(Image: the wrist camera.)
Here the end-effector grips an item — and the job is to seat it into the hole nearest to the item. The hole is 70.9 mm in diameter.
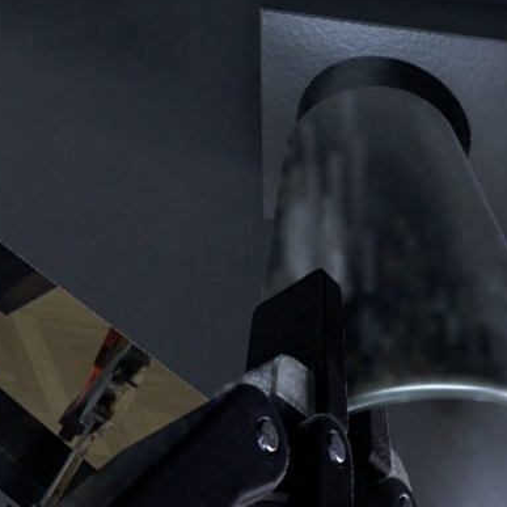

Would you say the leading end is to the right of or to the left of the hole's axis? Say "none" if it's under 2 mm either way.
none
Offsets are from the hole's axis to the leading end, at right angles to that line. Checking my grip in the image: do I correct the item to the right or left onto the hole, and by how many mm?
Right, 1.1 mm
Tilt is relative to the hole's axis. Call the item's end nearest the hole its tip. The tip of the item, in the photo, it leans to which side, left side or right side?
left
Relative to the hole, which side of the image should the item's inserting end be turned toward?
Right
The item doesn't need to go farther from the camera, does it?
No, it doesn't.
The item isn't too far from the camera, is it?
Yes, it is.
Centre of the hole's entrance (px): (381, 134)
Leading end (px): (370, 158)
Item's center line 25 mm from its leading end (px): (376, 202)
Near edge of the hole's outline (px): (404, 61)
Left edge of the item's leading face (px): (285, 144)
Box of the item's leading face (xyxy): [284, 84, 455, 224]
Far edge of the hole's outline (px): (360, 199)
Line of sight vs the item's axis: 38°
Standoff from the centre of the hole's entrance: 9.4 mm
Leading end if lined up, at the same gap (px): (376, 148)
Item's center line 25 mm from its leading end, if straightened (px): (356, 200)
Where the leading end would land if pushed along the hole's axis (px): (375, 144)
